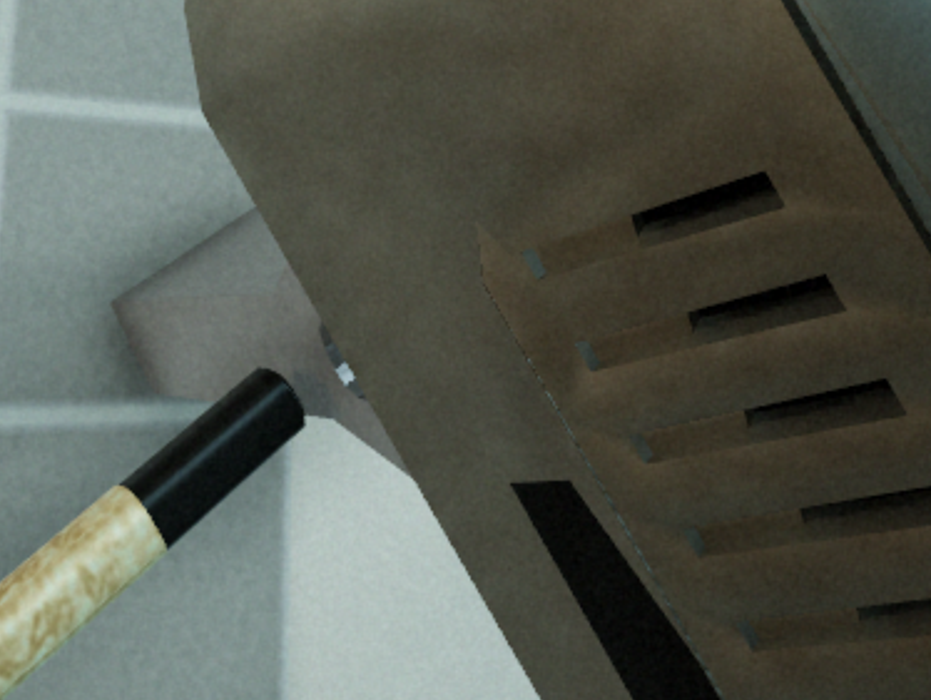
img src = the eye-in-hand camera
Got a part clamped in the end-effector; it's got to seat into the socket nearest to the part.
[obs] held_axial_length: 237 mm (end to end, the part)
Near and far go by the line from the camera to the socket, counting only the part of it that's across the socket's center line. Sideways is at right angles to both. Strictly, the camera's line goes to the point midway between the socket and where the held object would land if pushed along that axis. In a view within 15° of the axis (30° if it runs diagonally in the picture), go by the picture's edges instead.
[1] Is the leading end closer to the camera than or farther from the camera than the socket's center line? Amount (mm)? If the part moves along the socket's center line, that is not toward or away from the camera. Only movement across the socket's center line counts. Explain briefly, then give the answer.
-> Leading end at (285, 392), socket at (354, 360)
Gap along the axis ≈ 4.3 mm
Pushed straight in, it lands at (314, 369)
Its miss has a component of 38.4 px farther from the camera
Scale that way ≈ 4.23 px/mm
Offset = 38.4 / 4.23 = 9.1 mm
=> farther, 9.1 mm
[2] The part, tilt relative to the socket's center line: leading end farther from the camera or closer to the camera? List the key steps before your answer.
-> If it were straight, the part would be seen about 67° from end-on
It's seen about 72° from end-on
Its tail end leans 72 - 67 = 5° farther from the camera, so its leading end points closer to the camera
=> closer
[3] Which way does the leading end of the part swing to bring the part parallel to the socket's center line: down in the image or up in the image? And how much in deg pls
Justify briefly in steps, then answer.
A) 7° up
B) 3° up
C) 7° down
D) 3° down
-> Leading end at (285, 392)
20 mm back along its center line: (132, 526)
If it were straight, that would be at (129, 513)
The difference has a component of 11.3 px down in the image
At about 10.89 px/mm, that's 11.3 / 10.89 = 1.0 mm
Its tail end leans asin(1.0 / 20) = 3° that way, so its leading end points up in the image
=> D
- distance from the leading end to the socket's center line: 9.3 mm
